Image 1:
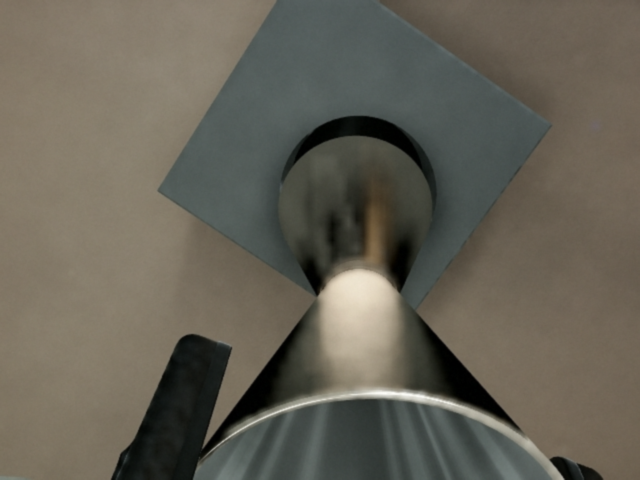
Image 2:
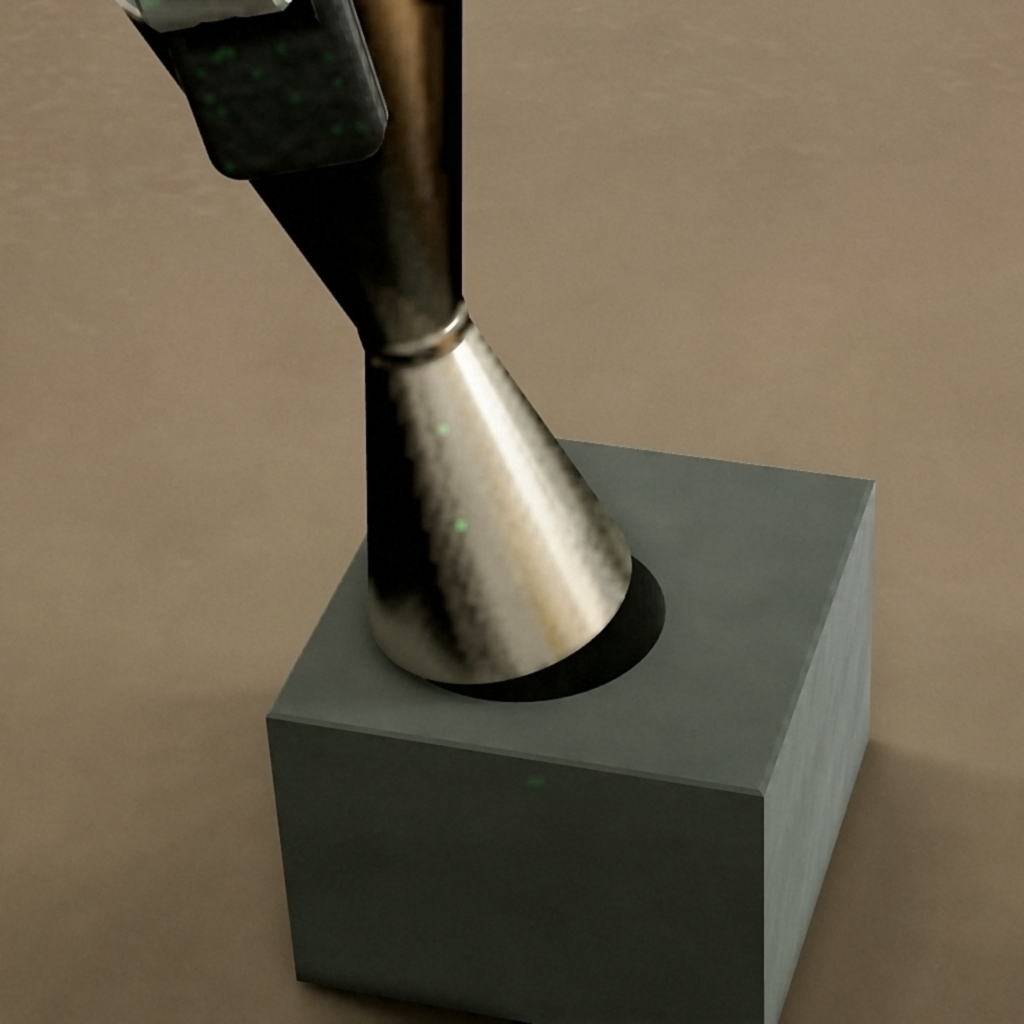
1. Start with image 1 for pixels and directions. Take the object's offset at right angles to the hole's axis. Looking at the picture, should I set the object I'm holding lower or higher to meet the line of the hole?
higher
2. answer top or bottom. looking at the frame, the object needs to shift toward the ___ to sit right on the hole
top
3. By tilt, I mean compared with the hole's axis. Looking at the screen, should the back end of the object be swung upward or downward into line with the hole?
upward
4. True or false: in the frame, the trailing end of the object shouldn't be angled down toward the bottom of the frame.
True
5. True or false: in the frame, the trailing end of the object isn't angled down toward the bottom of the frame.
False
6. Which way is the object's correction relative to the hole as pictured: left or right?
Right
